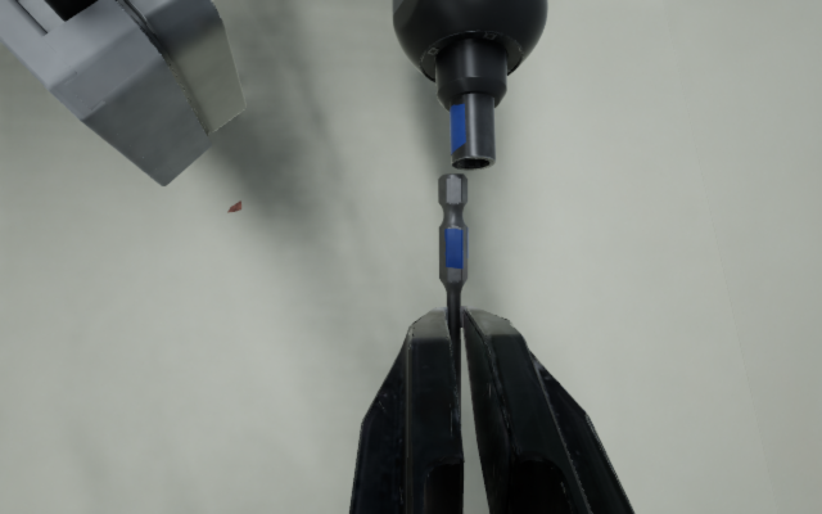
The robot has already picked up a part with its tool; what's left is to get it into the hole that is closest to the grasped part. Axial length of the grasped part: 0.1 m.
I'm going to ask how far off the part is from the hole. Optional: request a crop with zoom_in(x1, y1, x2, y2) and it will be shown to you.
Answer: zoom_in(370, 120, 540, 290)
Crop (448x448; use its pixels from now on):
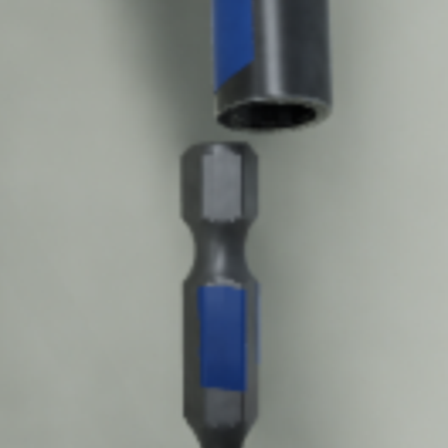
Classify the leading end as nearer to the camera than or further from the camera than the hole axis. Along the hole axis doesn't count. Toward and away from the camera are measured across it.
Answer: Further
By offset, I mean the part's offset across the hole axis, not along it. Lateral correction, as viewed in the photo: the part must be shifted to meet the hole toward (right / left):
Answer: Right
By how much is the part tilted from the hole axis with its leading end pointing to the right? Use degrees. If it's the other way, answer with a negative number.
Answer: 1
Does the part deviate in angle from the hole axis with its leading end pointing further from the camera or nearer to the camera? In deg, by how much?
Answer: Nearer, 13°
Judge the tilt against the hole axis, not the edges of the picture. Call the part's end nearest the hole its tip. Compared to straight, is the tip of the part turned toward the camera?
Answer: Yes
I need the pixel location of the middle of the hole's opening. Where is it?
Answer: [274, 117]
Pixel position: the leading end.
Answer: [219, 143]
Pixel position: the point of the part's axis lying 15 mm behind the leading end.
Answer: [220, 306]
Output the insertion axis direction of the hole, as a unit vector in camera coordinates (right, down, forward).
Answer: [-0.02, -1.00, 0.09]
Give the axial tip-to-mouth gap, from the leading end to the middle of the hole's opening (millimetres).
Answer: 1.2 mm
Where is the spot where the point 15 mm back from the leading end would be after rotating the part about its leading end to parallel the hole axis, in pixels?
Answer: [223, 305]
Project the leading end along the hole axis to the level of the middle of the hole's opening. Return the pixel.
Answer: [218, 130]
